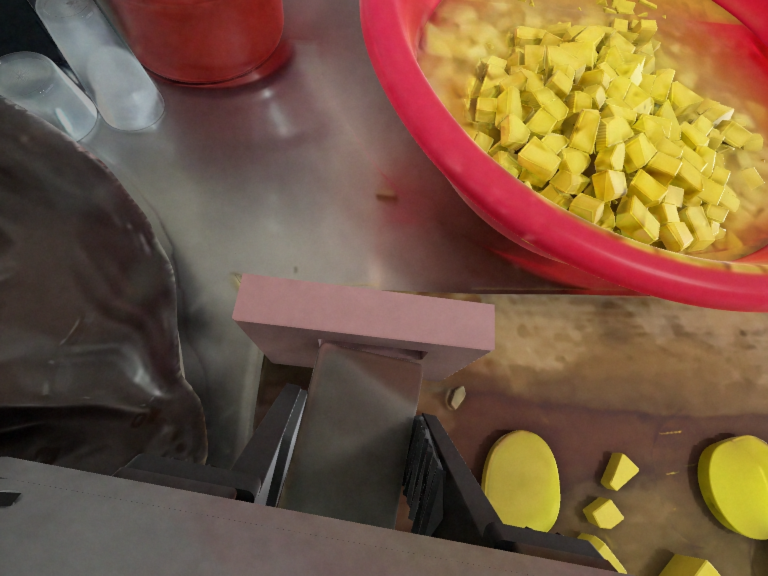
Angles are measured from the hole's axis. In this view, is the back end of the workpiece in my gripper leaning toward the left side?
Yes
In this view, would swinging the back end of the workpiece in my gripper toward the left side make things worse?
Yes
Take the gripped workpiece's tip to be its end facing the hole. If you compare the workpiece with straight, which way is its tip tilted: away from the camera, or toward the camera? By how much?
Toward the camera, 3 degrees
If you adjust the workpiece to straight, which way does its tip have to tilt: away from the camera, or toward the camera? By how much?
Away from the camera, 3 degrees
